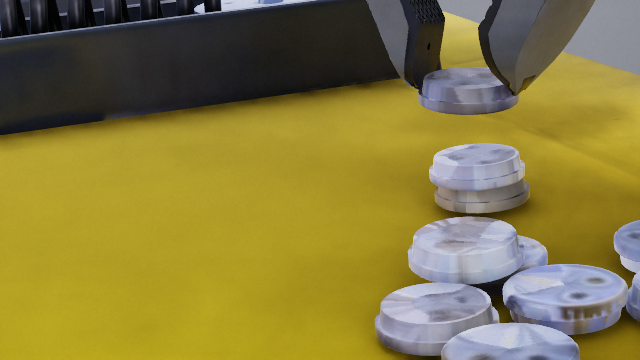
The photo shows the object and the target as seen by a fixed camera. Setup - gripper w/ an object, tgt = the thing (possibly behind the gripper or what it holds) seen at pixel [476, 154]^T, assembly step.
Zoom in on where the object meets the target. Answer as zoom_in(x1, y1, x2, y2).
zoom_in(400, 40, 580, 220)
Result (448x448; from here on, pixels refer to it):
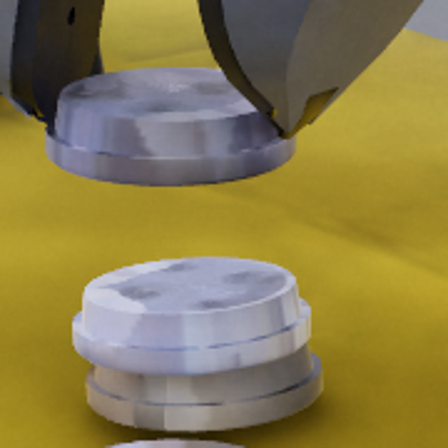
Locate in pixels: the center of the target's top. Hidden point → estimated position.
(189, 284)
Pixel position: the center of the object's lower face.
(170, 154)
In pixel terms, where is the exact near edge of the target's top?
(191, 314)
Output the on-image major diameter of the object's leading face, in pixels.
251
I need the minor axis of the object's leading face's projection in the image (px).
65
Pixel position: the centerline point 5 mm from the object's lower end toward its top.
(170, 107)
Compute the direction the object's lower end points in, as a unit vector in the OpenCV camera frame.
[0.04, 0.95, 0.32]
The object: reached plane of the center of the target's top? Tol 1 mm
No
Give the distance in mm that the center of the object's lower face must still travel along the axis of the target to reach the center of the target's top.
18 mm
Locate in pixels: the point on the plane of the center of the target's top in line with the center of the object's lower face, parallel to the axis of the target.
(178, 316)
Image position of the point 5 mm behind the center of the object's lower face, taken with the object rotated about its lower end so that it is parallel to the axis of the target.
(168, 107)
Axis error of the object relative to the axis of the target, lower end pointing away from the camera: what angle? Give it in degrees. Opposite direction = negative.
1.9
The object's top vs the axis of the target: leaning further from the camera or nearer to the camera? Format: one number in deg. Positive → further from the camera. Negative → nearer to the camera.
-1.9
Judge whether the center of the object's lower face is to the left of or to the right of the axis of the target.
Left
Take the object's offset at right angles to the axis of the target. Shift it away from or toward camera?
Away
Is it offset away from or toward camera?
Toward
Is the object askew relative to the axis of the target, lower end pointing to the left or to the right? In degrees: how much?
2.6° left
